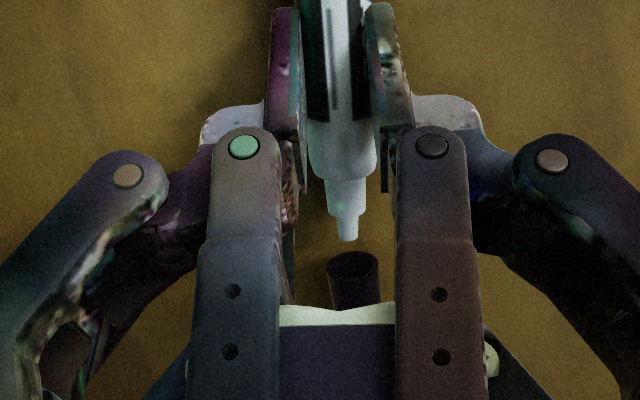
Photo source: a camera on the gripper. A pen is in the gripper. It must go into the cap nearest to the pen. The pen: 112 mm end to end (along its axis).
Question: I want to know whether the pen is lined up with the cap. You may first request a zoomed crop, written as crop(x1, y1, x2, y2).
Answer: crop(220, 120, 440, 340)
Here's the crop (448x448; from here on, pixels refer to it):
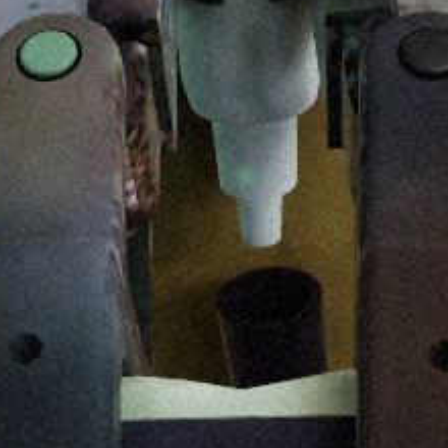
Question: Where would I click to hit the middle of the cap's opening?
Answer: [268, 296]
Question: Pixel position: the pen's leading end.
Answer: [261, 236]
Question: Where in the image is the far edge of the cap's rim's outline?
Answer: [265, 272]
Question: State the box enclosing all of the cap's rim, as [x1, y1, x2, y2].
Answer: [225, 272, 311, 321]
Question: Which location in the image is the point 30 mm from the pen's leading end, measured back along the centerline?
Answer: [248, 23]
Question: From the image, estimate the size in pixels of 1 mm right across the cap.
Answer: 7.5
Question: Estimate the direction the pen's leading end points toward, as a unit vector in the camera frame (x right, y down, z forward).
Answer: [0.07, 0.88, 0.48]
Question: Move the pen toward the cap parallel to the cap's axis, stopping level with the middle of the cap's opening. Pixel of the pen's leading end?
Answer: [270, 296]
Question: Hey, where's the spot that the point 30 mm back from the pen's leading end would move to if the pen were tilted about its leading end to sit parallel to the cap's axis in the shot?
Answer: [231, 23]
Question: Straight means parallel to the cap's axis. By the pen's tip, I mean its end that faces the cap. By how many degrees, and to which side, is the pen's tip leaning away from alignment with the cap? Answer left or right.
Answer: 4 degrees, left
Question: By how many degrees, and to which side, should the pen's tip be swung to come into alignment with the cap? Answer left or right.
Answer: 4 degrees, right
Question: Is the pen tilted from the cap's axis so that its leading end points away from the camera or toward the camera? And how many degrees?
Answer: Away, 1 degree
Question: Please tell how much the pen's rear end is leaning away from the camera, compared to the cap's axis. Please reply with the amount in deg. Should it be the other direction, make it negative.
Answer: -1
